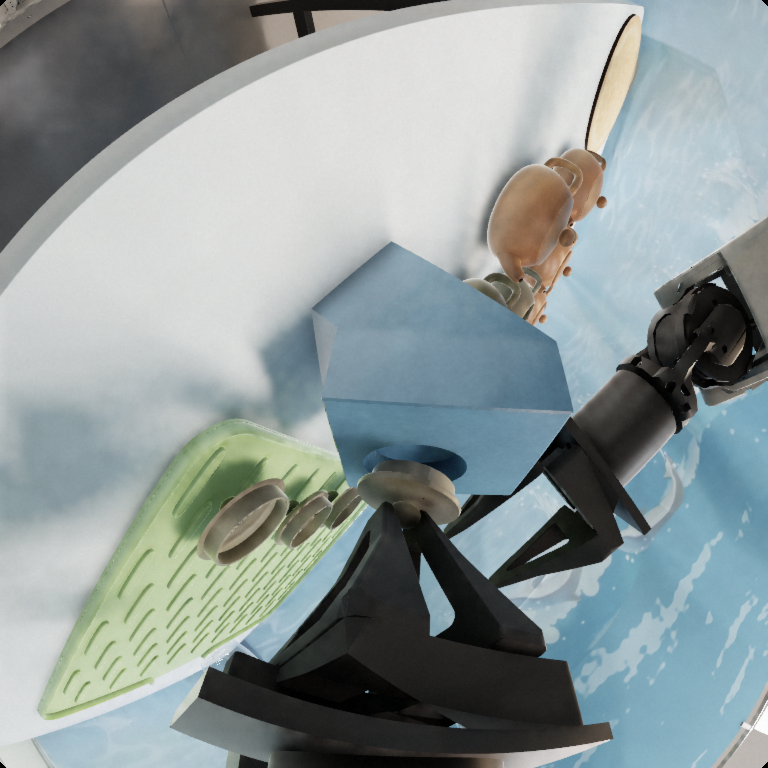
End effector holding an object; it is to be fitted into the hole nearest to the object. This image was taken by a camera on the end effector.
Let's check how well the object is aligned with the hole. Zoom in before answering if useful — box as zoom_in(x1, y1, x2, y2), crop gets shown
zoom_in(310, 400, 510, 600)
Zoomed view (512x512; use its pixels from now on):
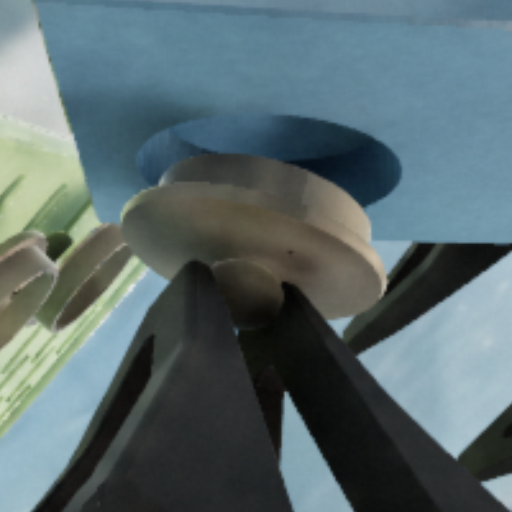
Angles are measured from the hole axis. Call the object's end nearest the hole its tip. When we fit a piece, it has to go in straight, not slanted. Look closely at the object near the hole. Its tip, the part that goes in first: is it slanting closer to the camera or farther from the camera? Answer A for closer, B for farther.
B
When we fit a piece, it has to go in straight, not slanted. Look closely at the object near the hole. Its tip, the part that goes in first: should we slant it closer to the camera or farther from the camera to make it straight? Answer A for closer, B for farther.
A
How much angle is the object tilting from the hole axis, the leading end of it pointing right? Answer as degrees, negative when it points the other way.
11
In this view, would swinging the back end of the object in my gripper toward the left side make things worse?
Yes
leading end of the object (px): [265, 210]
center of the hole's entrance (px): [268, 173]
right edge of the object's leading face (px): [371, 233]
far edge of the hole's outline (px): [266, 220]
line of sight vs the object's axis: 64°
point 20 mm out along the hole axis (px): [262, 285]
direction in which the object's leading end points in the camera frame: [0.29, -0.72, 0.63]
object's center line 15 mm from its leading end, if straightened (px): [260, 295]
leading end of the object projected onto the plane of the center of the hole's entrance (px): [267, 172]
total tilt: 13°
